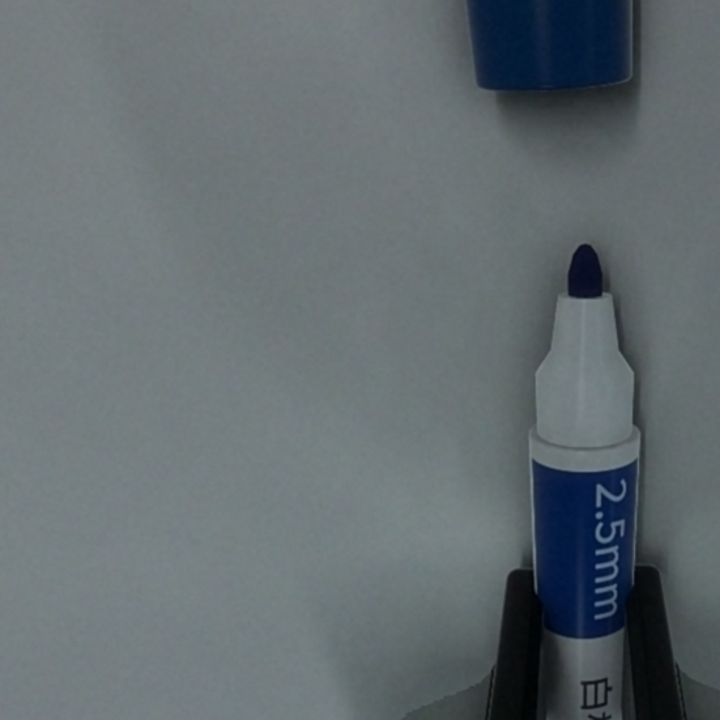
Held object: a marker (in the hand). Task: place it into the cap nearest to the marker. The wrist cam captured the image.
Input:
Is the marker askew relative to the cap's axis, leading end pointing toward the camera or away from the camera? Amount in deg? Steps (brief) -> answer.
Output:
Leading end at (585, 243)
50 mm back along its center line: (583, 587)
If it were straight, that would be at (599, 554)
The difference has a component of 34.9 px toward the camera
At about 4.03 px/mm, that's 34.9 / 4.03 = 8.7 mm
Its tail end leans asin(8.7 / 50) = 10° that way, so its leading end points away from the camera
So: Away, 10°

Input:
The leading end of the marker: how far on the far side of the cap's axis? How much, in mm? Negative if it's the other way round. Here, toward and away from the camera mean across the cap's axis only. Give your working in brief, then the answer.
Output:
Leading end at (585, 243), cap at (554, 83)
Gap along the axis ≈ 16.6 mm
Pushed straight in, it lands at (577, 79)
Its miss has a component of 2.3 px away from the camera
Scale that way ≈ 0.84 px/mm
Offset = 2.3 / 0.84 = 2.7 mm
So: +2.7

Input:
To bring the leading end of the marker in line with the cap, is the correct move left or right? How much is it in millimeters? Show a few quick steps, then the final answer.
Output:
Leading end at (585, 243), cap at (554, 83)
Gap along the axis ≈ 16.6 mm
Pushed straight in, it lands at (577, 79)
Its miss has a component of 23.7 px right
Scale that way ≈ 9.48 px/mm
Offset = 23.7 / 9.48 = 2.5 mm
So: Left, 2.5 mm
